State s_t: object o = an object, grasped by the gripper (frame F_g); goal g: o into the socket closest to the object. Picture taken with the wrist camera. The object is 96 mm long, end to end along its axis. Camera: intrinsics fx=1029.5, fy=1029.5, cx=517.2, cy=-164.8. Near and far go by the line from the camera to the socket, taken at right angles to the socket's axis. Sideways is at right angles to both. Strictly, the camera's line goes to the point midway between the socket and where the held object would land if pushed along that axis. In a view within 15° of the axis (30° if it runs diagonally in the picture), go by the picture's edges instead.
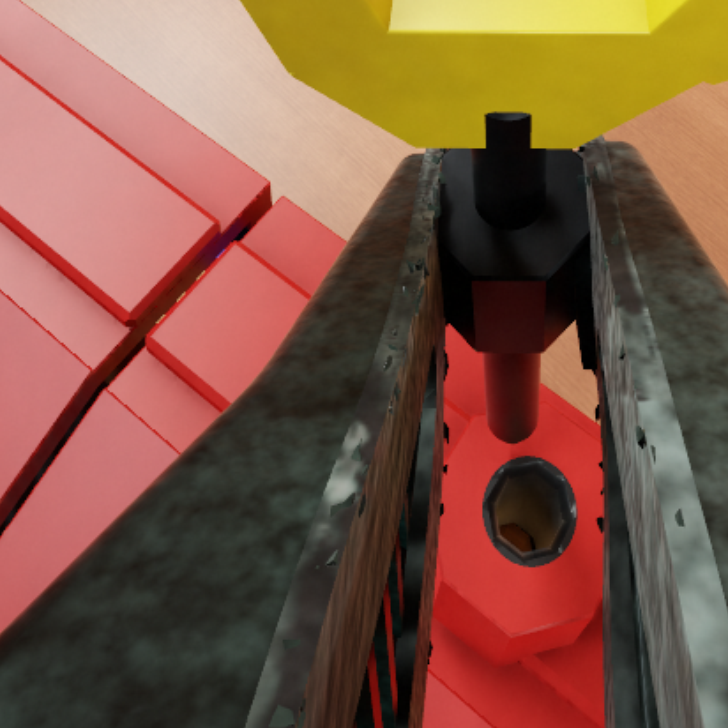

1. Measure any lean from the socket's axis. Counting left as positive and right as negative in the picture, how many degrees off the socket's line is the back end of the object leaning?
7°

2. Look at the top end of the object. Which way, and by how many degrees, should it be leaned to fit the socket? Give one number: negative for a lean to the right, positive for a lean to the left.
-7°

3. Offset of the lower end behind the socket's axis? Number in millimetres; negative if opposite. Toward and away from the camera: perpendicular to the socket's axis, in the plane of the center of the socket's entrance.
5.5

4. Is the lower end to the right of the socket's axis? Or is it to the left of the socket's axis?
Left

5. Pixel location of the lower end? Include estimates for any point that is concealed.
x=512, y=433

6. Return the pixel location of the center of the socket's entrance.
x=529, y=509

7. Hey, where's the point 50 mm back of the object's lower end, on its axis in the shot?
x=510, y=220

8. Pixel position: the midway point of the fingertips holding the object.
x=510, y=207

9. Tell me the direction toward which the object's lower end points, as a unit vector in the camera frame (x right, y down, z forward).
[0.00, 0.75, 0.66]

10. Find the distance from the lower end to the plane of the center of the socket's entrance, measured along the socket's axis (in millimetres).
2.8 mm

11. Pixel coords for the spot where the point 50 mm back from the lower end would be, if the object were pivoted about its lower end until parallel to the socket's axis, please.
x=583, y=230

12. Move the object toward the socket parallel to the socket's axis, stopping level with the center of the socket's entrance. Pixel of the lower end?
x=509, y=441
